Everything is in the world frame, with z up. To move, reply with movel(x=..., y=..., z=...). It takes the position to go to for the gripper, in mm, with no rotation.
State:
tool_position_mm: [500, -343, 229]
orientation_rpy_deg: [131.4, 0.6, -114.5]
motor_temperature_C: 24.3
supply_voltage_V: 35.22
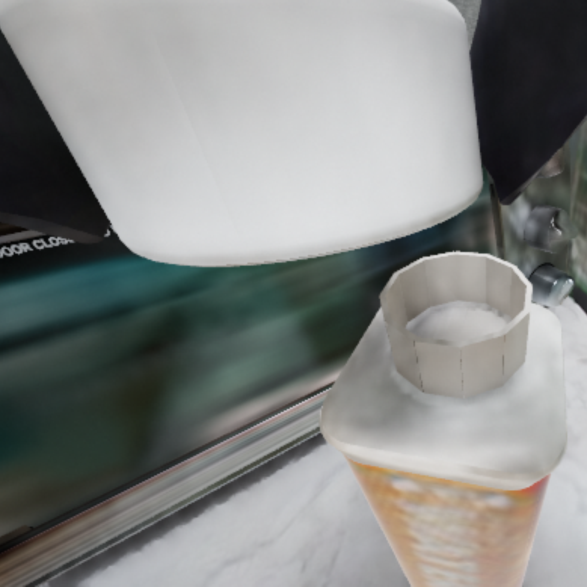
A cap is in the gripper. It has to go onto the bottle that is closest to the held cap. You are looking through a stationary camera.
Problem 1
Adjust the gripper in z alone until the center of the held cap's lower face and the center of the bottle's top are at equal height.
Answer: movel(x=500, y=-343, z=198)
